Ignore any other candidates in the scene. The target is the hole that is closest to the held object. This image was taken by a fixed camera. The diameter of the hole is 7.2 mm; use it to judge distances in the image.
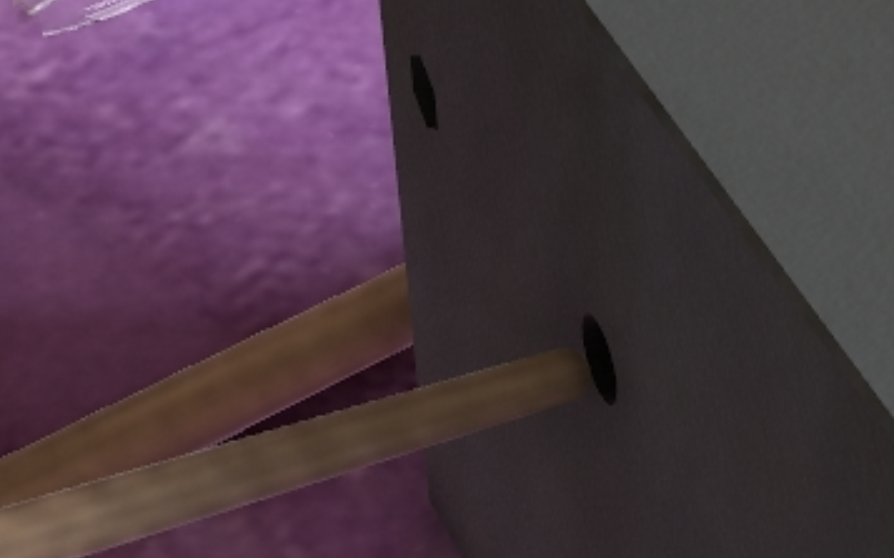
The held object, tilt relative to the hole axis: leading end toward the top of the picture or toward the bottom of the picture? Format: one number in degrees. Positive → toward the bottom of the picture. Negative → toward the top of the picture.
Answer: -1.2

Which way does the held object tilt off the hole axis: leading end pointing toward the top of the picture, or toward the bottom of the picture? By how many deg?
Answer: 1.2° up

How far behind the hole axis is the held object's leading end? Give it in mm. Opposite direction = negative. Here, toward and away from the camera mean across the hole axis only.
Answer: -2.9

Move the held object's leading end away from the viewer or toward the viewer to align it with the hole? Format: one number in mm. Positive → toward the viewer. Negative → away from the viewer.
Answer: -2.9

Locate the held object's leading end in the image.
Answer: (586,368)

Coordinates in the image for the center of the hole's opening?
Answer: (599,359)

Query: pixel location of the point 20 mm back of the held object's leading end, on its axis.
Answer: (336,443)

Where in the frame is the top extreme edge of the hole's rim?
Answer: (586,313)

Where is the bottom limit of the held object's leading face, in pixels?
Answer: (594,393)

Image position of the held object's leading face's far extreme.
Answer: (580,369)

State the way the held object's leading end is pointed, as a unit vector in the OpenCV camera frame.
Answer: [0.94, -0.28, 0.20]

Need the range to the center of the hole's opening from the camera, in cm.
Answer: 31.5 cm
